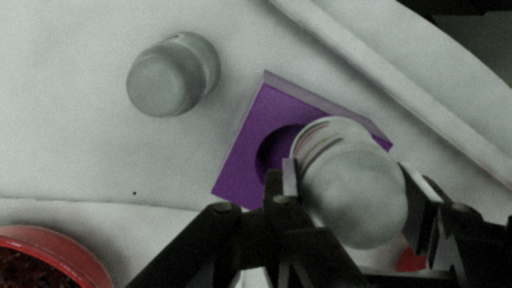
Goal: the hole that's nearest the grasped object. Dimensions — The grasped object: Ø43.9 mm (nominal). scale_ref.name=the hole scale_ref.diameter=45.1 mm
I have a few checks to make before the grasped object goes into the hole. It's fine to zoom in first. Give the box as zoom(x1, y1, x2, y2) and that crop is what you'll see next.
zoom(210, 38, 460, 288)
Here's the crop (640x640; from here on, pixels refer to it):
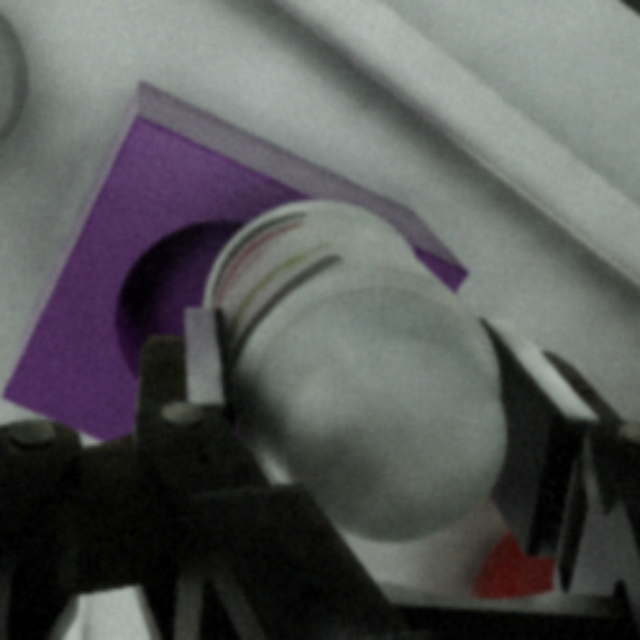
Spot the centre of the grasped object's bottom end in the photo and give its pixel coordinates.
(313, 308)
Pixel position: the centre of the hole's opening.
(220, 321)
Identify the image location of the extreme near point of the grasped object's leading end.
(284, 203)
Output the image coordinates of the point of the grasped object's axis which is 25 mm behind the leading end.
(336, 345)
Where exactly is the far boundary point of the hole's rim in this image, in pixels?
(247, 412)
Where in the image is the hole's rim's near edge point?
(191, 225)
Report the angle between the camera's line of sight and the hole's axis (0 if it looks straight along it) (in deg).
23
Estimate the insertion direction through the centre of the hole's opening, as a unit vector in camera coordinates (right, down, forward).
[0.04, -0.34, 0.94]
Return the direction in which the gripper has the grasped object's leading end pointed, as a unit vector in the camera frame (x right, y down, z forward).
[0.04, -0.22, 0.97]
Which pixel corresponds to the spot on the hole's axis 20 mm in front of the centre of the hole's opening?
(227, 361)
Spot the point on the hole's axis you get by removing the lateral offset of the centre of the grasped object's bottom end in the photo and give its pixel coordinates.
(224, 344)
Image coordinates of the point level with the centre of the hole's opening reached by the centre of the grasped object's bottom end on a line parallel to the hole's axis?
(304, 287)
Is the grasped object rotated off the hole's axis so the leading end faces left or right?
left
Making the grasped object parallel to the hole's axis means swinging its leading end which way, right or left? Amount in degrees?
2° right
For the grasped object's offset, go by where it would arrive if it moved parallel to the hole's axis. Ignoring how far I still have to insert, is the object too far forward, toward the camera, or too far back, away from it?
It's too far forward.
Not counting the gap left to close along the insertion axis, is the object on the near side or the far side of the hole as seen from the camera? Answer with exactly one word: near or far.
near
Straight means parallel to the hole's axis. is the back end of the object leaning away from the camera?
no
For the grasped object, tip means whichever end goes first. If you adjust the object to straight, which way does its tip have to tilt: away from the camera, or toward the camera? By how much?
Toward the camera, 6 degrees
